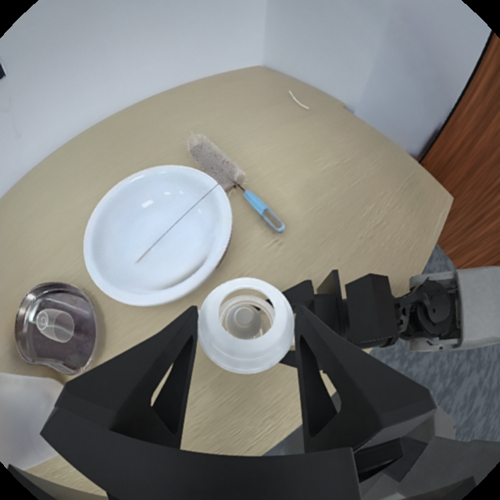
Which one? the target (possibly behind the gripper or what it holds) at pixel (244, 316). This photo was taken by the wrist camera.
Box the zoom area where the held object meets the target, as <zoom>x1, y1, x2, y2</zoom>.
<zoom>150, 250, 320, 420</zoom>
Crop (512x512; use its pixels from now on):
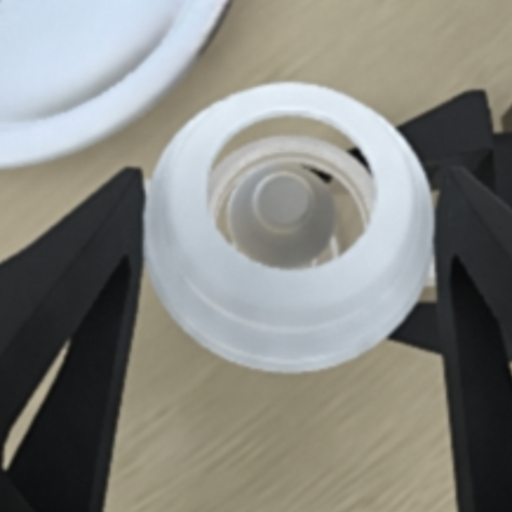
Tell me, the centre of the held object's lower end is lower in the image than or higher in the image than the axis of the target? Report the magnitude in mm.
7.4 mm lower
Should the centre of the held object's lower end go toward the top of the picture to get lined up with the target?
yes
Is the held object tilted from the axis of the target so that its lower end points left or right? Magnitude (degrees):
0.2° right
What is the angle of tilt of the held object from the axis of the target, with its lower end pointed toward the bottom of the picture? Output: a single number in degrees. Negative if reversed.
+8.5
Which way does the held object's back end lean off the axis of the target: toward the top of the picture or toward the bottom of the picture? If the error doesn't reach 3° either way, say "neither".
up
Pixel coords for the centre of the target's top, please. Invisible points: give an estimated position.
[284, 198]
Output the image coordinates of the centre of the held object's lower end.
[288, 229]
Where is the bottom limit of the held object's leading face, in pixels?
[288, 372]
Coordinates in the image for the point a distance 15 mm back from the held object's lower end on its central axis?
[290, 204]
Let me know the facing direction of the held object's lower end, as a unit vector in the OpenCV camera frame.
[-0.04, 0.57, 0.82]
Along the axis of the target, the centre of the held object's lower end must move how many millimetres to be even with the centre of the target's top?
Hard to tell when looking along the axis: roughly 0 to 14 mm. A look from the side would settle it.
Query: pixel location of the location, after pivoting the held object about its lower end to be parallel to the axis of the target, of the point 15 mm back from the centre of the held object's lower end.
[290, 218]
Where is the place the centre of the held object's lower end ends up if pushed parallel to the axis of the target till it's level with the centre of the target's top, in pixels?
[287, 235]
